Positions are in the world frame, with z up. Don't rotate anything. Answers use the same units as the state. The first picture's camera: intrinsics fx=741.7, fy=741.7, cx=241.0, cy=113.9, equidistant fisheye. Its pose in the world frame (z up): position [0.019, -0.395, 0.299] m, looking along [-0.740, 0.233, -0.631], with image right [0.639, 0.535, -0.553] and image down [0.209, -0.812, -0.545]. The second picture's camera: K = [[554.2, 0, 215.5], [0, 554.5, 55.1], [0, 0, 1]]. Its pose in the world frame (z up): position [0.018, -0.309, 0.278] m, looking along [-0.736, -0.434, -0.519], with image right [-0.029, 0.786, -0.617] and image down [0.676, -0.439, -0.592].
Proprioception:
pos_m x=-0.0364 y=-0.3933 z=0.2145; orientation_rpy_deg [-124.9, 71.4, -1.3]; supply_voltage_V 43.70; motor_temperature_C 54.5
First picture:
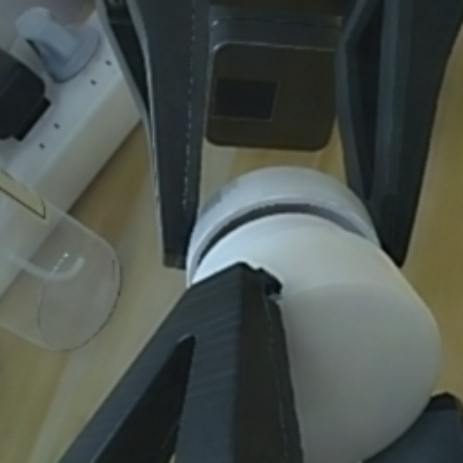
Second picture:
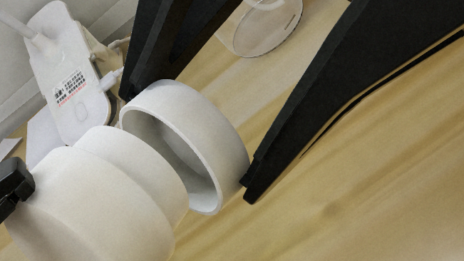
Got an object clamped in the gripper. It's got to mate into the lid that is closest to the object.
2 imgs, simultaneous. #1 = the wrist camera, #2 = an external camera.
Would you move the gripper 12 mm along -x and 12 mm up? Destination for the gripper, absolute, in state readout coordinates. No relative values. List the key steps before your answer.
Now at x=-0.0364 y=-0.3933 z=0.2145
Move by x=-0.0120 y=0.0000 z=0.0120
x: -0.0364 - 0.0120 = -0.0484
y: -0.3933 + 0.0000 = -0.3933
z: 0.2145 + 0.0120 = 0.2265
Answer: x=-0.0484 y=-0.3933 z=0.2265

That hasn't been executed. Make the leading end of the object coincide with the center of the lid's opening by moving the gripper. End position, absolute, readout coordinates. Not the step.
x=-0.0426 y=-0.3902 z=0.2077
